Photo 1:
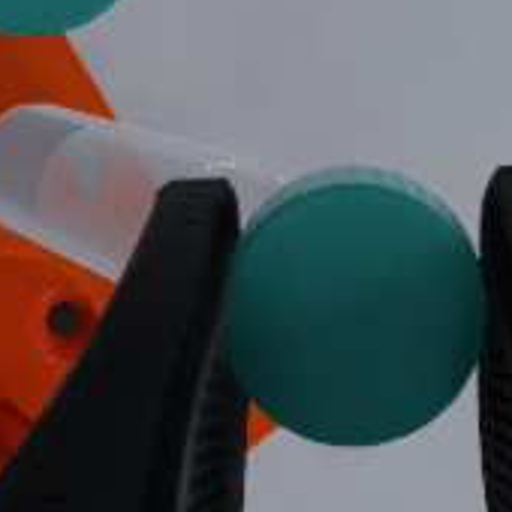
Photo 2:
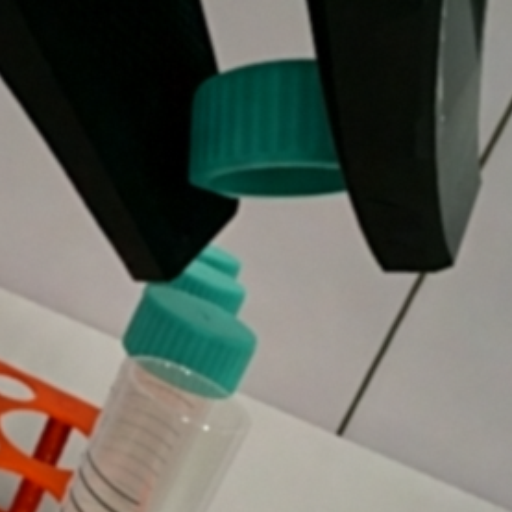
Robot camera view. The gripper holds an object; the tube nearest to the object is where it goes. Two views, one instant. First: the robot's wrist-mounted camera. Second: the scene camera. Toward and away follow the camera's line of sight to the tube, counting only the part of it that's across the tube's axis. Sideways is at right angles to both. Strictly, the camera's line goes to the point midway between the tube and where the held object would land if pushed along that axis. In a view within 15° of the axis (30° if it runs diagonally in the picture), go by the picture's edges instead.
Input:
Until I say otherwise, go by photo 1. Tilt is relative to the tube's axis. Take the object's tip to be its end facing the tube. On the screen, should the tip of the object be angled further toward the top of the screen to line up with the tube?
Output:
No
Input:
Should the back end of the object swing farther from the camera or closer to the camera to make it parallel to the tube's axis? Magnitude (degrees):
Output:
farther, 25°
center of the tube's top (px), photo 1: (229,241)
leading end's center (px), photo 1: (354,292)
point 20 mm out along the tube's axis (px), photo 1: (317,277)
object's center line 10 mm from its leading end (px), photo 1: (353,315)
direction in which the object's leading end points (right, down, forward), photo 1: [-0.02, -0.03, 1.00]
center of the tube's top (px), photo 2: (187,391)
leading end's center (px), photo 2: (285,183)
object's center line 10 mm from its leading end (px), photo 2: (287,96)
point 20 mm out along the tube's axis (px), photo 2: (258,242)
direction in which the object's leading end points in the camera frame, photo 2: [-0.04, 1.00, -0.08]
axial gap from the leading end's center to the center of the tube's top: 27 mm
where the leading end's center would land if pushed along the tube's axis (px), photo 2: (186,391)
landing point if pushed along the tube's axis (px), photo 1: (228,241)
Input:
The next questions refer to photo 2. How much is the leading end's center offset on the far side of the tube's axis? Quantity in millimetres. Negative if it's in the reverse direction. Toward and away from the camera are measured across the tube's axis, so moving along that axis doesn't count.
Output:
0
